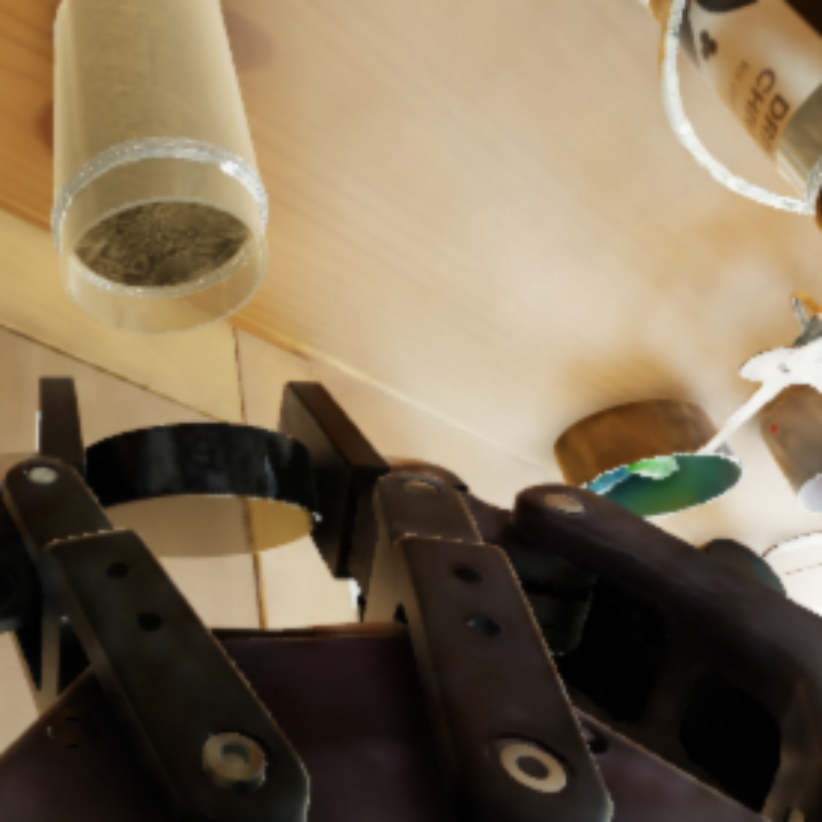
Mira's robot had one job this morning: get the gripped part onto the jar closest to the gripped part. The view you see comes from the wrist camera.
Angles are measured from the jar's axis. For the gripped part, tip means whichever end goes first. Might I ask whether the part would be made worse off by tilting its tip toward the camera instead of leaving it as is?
Yes
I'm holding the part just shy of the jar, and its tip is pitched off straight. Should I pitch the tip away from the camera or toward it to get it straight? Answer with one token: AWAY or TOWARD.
AWAY
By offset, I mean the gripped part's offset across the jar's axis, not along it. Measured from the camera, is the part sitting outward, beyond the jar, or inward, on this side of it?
Outward
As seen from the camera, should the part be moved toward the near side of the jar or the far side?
near
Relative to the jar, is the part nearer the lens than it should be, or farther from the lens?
Farther
